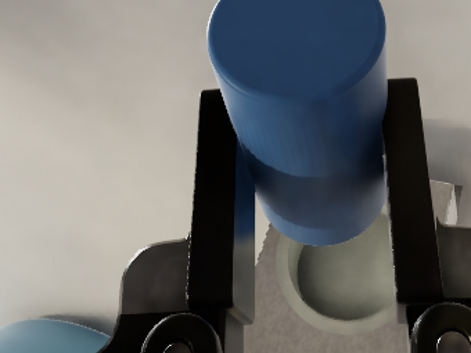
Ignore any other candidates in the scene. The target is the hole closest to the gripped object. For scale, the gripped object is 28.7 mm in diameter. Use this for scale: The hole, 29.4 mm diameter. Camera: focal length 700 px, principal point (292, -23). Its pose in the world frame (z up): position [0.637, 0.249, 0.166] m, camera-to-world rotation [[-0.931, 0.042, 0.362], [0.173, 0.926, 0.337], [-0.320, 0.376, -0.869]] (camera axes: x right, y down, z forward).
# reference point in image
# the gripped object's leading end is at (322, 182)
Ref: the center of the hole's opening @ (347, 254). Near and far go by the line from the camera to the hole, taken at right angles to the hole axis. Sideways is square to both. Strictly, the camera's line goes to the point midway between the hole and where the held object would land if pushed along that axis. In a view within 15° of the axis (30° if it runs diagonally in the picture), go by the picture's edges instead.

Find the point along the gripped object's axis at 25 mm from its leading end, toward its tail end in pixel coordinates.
(312, 125)
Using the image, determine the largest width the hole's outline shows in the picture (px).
126
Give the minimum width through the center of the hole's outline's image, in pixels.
121
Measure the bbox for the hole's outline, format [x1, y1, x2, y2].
[287, 195, 409, 320]
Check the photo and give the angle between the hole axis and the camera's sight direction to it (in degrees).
21.2
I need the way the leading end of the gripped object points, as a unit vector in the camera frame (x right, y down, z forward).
[0.11, 0.65, 0.75]
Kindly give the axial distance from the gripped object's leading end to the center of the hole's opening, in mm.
24.7
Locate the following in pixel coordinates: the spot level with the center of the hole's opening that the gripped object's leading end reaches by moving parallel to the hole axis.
(341, 225)
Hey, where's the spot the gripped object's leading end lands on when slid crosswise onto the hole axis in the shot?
(328, 213)
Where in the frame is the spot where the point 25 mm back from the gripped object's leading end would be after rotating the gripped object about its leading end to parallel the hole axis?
(297, 127)
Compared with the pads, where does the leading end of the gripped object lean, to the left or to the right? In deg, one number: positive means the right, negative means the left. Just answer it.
-0.5
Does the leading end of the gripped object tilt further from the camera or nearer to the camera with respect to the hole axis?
Further
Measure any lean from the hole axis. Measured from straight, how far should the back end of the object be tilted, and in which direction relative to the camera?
2.4°, away from the camera
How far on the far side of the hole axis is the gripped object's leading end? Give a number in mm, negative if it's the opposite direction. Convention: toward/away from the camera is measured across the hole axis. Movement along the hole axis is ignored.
7.1
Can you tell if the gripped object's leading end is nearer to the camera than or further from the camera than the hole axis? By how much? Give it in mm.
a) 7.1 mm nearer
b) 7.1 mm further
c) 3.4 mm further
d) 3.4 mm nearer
b
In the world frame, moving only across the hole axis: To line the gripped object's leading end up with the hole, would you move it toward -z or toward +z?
+z
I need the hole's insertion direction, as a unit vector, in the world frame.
[0.09, 0.88, -0.47]
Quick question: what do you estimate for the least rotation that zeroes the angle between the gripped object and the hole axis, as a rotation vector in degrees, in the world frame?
[-1, 3, 6]
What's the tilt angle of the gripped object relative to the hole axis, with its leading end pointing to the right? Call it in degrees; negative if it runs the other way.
-6.1
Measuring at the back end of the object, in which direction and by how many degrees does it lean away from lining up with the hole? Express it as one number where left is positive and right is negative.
-6.1°
